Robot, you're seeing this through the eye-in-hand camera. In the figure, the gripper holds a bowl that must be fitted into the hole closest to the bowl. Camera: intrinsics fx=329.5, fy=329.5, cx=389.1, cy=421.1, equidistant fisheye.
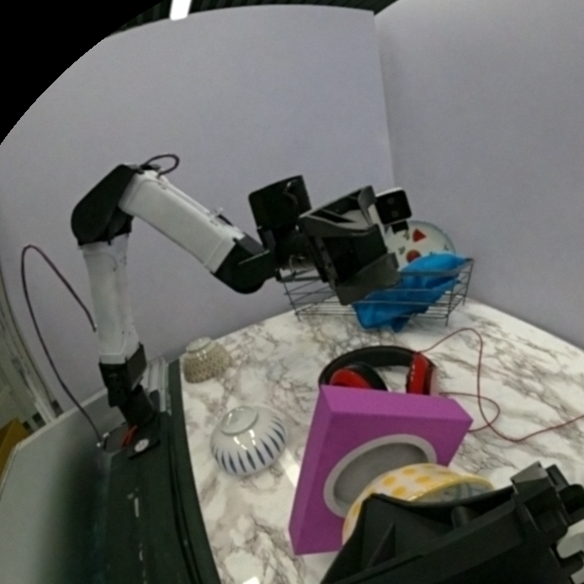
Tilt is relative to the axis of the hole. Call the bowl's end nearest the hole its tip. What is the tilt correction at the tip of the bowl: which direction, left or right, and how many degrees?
Right, 6°

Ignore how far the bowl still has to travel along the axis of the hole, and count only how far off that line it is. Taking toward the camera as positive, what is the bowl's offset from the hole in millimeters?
-12.7 mm
